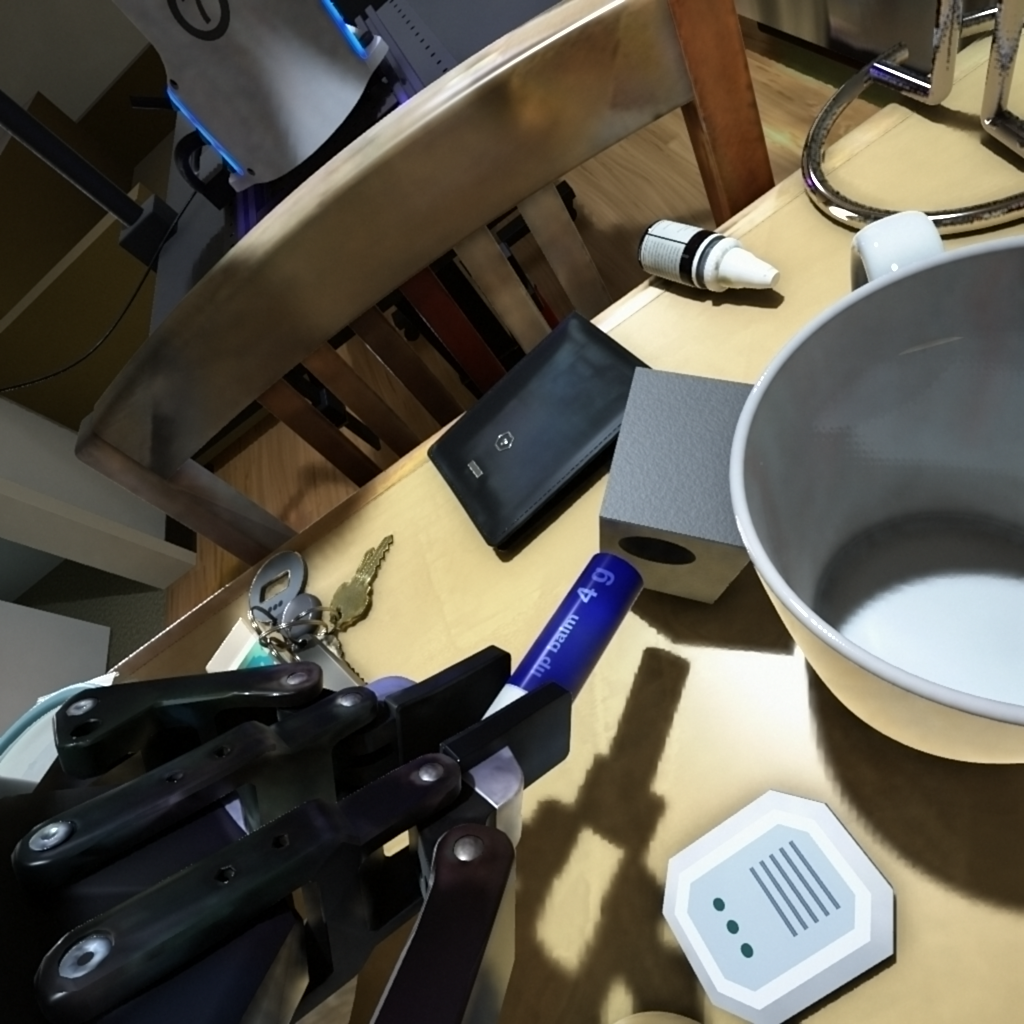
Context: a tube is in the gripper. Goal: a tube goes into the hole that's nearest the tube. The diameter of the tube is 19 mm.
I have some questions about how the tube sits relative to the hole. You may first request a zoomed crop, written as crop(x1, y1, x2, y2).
crop(470, 500, 770, 800)
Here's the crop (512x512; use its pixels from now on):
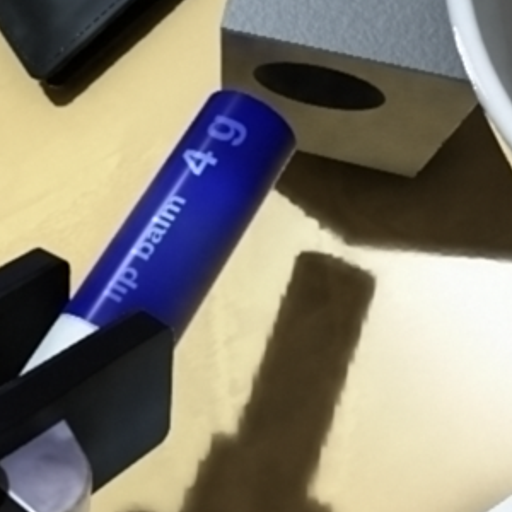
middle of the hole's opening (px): (317, 87)
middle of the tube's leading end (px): (251, 122)
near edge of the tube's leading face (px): (260, 97)
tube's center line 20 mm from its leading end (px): (200, 202)
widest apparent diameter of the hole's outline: 135 px
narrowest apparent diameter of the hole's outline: 40 px
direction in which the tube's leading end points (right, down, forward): [0.56, -0.68, 0.48]
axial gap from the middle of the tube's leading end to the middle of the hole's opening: 9.3 mm
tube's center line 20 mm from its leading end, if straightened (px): (228, 224)
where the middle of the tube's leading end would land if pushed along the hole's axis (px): (262, 77)
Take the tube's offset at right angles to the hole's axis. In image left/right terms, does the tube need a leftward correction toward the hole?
No
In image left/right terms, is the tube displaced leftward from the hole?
Yes
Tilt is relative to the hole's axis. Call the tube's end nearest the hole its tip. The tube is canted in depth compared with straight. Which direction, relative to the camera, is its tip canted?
Away from the camera
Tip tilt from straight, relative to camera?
17° away from the camera.
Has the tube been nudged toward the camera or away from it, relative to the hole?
Away from it
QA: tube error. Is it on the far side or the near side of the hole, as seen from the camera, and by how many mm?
Far side, 1.8 mm
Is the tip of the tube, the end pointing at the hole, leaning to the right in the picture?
Yes
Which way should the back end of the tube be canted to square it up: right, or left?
It should be canted right.
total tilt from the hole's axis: 23°
